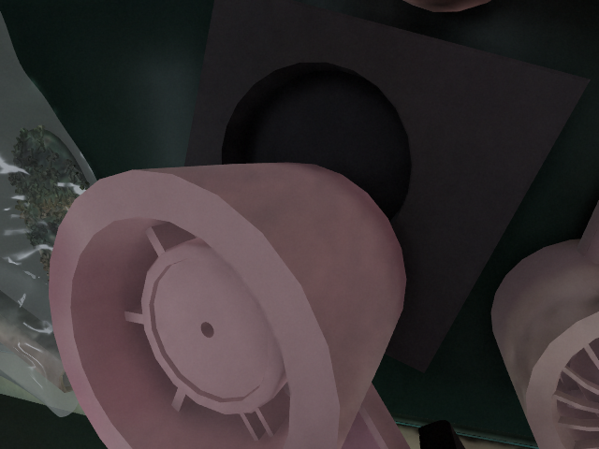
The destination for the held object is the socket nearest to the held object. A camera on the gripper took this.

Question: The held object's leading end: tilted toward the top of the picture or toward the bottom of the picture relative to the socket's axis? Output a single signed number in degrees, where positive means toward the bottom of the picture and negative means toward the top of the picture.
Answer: 3
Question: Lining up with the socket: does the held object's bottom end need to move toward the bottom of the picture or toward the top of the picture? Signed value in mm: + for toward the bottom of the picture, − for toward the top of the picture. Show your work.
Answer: Leading end at [296, 270], socket at [307, 169]
Gap along the axis ≈ 21.0 mm
Pushed straight in, it lands at [318, 247]
Its miss has a component of 76.6 px toward the bottom of the picture
Scale that way ≈ 2.97 px/mm
Offset = 76.6 / 2.97 = 25.8 mm
So: -25.8
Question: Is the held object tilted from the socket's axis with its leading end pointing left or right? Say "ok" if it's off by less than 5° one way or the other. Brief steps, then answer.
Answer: Leading end at [296, 270]
30 mm back along its center line: [230, 314]
If it were straight, that would be at [245, 325]
The difference has a component of 15.2 px left
At about 4.4 px/mm, that's 15.2 / 4.4 = 3.5 mm
Its rear end leans asin(3.5 / 30) = 7° that way, so its leading end points right
So: right
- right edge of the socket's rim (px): [411, 174]
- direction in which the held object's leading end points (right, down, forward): [0.45, -0.19, 0.88]
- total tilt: 7°
